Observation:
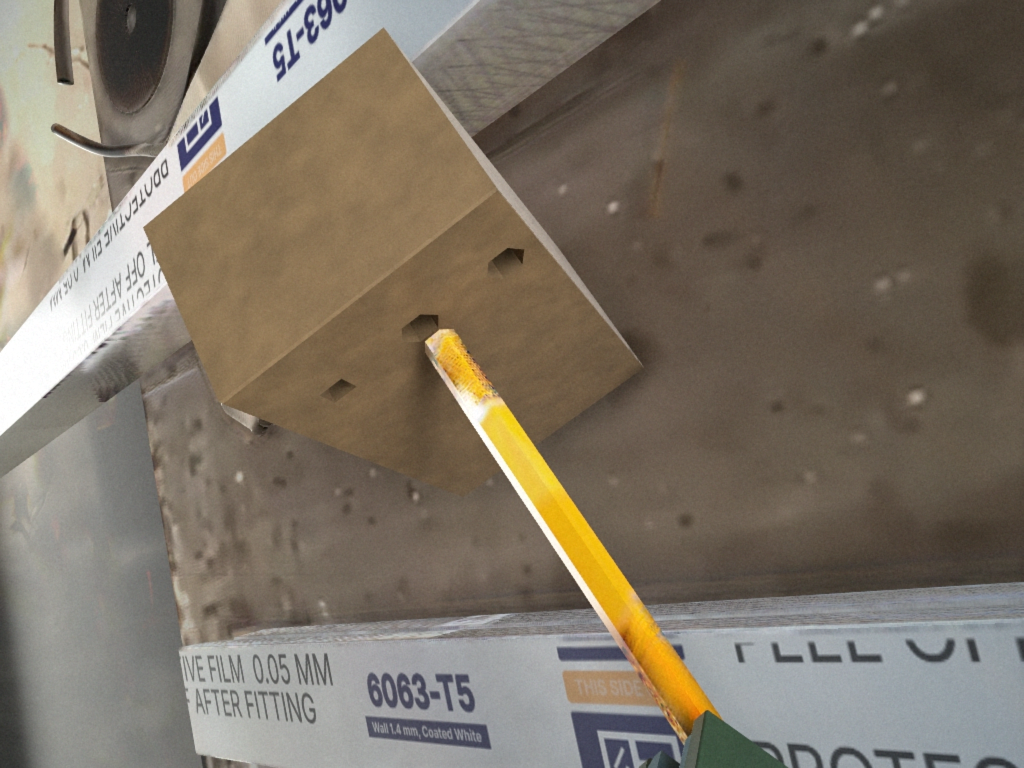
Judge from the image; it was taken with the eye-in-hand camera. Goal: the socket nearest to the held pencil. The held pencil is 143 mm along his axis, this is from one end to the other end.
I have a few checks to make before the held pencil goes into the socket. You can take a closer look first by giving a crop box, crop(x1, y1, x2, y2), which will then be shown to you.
crop(350, 260, 530, 440)
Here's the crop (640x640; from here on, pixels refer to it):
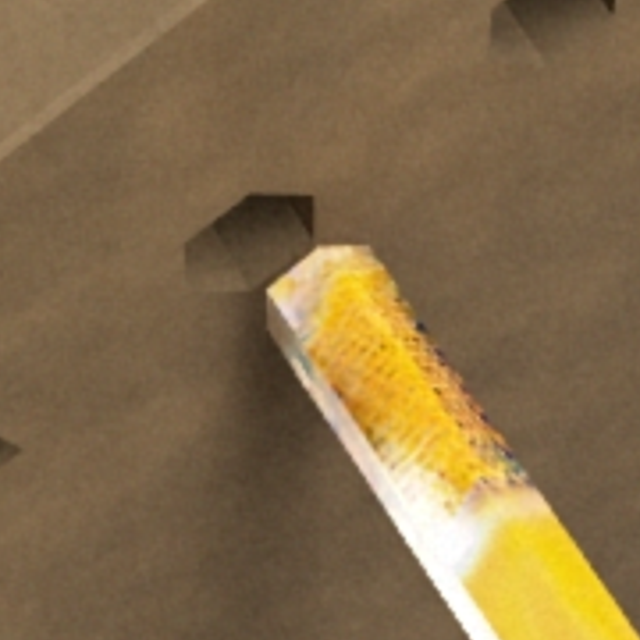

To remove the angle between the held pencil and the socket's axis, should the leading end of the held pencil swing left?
No

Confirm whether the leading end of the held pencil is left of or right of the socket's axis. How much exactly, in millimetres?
2 mm right

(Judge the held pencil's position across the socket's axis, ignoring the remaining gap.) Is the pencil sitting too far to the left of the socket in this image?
No

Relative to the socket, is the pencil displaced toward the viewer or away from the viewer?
Away from the viewer

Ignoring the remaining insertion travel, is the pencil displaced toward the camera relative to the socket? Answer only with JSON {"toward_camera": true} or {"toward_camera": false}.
{"toward_camera": false}

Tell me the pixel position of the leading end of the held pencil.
(318, 287)

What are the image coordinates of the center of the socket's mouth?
(250, 243)

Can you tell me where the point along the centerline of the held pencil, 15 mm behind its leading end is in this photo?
(439, 467)

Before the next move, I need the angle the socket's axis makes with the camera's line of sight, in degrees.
58

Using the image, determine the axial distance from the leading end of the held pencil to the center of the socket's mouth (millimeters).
3

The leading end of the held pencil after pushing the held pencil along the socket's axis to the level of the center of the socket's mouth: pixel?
(293, 247)
